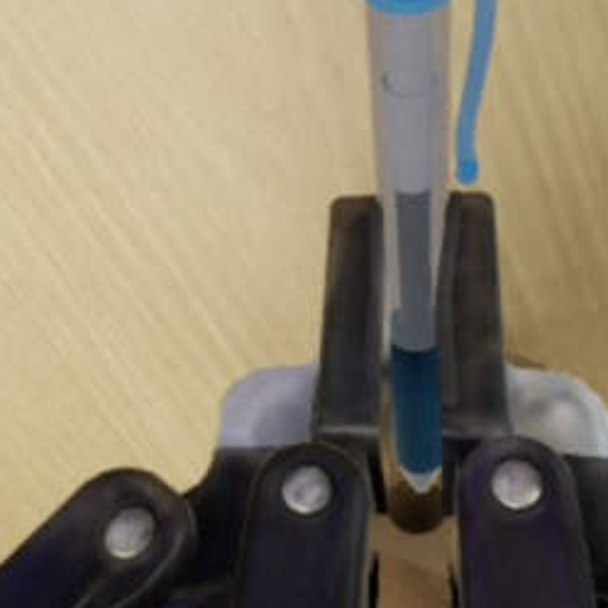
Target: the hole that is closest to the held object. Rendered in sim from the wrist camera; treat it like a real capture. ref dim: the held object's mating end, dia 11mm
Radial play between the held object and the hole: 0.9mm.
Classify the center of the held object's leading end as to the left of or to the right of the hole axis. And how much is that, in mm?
0.5 mm right
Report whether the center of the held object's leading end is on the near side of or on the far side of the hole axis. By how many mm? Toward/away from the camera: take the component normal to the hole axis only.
0.0 mm
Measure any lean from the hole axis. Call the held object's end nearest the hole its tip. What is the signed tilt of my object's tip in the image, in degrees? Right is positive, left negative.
5°
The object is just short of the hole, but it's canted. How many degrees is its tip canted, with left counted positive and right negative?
-5°
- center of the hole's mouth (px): (416, 505)
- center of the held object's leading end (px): (421, 489)
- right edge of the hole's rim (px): (447, 511)
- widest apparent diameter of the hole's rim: 62 px
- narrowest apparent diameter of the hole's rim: 55 px
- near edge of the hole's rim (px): (411, 533)
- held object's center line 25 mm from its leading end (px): (420, 422)
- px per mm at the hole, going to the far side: 4.4
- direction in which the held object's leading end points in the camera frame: [0.06, 0.64, 0.77]
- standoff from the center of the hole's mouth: 7.2 mm
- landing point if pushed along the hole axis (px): (418, 506)
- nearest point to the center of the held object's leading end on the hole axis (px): (419, 488)
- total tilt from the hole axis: 5°
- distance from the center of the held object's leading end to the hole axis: 0.5 mm
